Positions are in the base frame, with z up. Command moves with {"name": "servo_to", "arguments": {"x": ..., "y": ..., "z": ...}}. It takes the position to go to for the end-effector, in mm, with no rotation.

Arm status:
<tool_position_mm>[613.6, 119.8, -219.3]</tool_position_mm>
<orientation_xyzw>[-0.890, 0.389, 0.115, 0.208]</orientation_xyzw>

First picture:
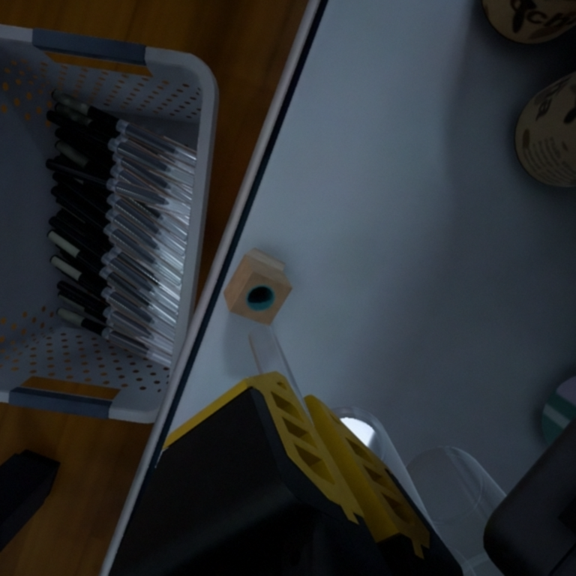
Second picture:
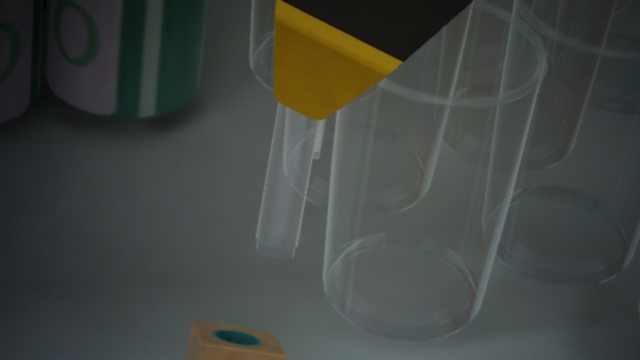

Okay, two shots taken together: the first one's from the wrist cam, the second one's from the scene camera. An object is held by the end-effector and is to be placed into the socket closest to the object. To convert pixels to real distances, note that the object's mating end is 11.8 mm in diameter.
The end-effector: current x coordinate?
613.6
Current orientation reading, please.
[-0.890, 0.389, 0.115, 0.208]
